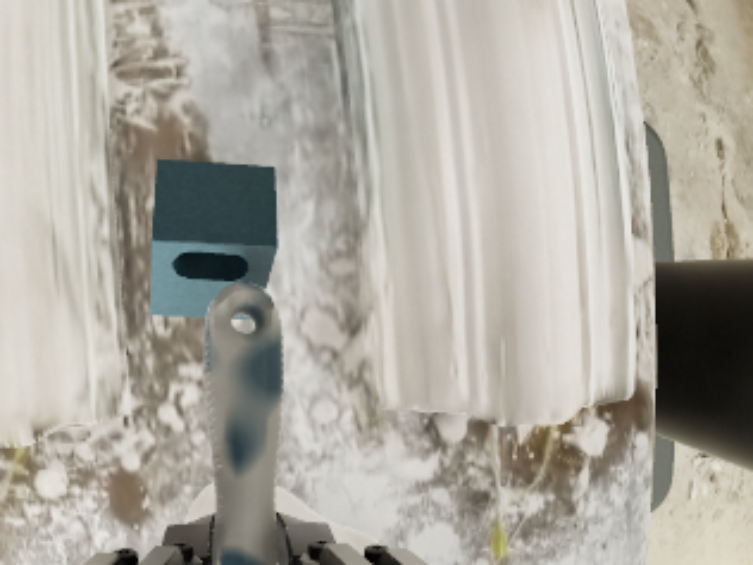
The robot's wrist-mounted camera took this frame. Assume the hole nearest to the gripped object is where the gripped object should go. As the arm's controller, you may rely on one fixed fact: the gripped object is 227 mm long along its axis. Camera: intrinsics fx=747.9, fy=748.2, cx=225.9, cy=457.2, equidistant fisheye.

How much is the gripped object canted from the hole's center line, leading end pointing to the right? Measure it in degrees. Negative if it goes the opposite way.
-1.4
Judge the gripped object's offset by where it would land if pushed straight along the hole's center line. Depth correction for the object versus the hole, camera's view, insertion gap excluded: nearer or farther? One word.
farther
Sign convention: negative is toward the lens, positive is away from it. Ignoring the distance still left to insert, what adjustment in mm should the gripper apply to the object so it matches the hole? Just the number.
3
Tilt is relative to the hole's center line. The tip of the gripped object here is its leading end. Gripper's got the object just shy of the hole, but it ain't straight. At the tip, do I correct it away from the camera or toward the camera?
Away
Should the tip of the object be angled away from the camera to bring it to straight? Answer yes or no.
yes
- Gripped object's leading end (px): [243, 285]
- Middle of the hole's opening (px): [210, 266]
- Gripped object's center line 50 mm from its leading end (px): [247, 431]
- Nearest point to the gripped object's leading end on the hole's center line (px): [210, 289]
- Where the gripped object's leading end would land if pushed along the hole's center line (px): [242, 261]
